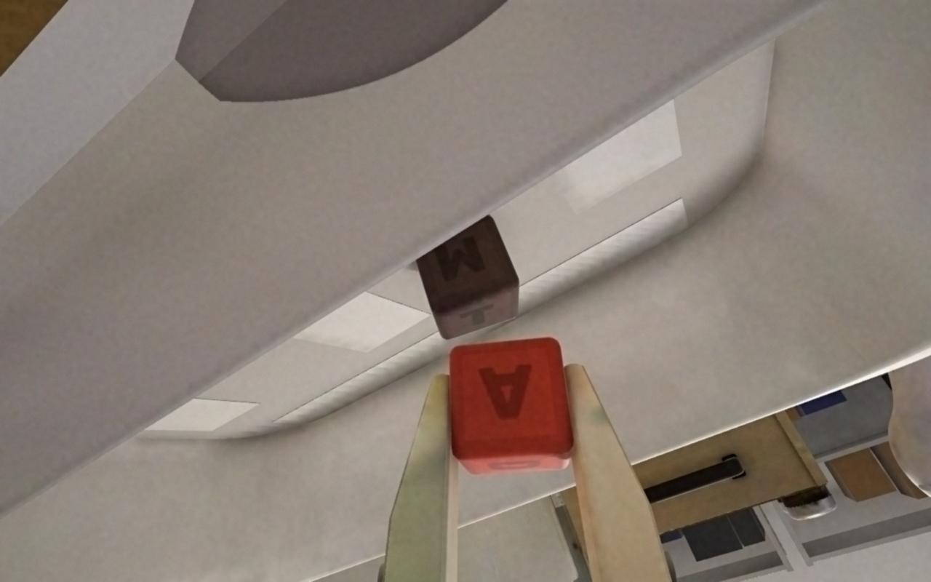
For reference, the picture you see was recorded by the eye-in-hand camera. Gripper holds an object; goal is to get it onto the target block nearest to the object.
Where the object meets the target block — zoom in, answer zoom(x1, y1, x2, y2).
zoom(340, 130, 700, 490)
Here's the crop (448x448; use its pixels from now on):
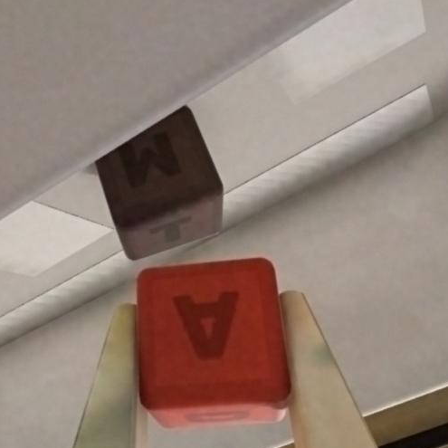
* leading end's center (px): (207,283)
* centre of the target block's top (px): (174,231)
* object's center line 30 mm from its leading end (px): (217,398)
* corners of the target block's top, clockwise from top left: (118,226), (224,192), (222,234), (131,264)
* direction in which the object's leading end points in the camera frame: [-0.04, -0.87, 0.49]
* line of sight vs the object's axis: 69.0 degrees
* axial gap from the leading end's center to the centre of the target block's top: 24.6 mm
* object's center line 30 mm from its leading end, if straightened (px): (249,393)
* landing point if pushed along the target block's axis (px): (178,205)
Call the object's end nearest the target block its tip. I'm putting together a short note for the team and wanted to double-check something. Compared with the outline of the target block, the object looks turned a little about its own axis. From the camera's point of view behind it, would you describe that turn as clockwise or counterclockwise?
Counterclockwise
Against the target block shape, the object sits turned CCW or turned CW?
CCW
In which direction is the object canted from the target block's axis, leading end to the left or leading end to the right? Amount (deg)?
right, 15.0 degrees
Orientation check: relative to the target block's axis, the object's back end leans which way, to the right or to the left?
left
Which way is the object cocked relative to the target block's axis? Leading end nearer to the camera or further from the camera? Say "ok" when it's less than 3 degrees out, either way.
further
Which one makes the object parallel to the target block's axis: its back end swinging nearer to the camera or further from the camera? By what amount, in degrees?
further, 4.9 degrees
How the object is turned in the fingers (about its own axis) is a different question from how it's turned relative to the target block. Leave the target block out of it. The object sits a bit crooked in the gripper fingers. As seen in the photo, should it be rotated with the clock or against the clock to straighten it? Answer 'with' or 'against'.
with
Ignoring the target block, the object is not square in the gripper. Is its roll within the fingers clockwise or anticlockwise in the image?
Anticlockwise
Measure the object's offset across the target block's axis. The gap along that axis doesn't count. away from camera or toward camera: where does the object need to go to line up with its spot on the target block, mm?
away from camera, 17.0 mm
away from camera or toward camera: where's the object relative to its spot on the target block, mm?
toward camera, 17.0 mm
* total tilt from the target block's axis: 15.8 degrees
